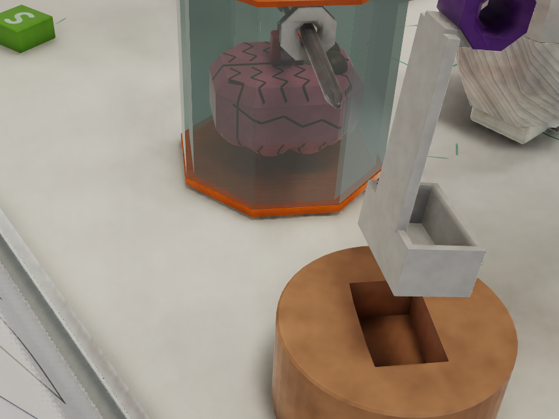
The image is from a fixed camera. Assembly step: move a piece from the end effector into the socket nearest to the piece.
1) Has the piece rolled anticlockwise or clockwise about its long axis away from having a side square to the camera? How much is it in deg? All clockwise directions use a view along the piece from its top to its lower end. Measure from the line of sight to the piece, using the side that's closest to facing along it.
27° anticlockwise
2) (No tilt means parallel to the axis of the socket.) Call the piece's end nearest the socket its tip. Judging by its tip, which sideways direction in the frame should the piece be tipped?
Right
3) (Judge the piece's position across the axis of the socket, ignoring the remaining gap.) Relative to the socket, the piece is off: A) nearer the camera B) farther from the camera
A
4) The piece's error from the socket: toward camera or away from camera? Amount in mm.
Toward camera, 6.6 mm.
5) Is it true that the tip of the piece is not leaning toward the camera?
No
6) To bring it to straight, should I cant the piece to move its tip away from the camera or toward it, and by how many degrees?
Tip away from the camera, 9°
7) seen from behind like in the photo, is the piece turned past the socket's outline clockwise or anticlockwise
anticlockwise
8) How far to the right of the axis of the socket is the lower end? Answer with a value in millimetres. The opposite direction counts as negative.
0.9
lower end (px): (410, 258)
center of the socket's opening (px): (395, 320)
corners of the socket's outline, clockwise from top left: (347, 283), (415, 278), (449, 361), (373, 367)
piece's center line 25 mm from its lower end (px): (432, 185)
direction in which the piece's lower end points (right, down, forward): [-0.14, 0.84, 0.53]
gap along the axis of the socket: 32.4 mm
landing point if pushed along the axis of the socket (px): (395, 334)
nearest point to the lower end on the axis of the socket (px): (410, 244)
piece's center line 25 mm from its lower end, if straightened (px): (423, 190)
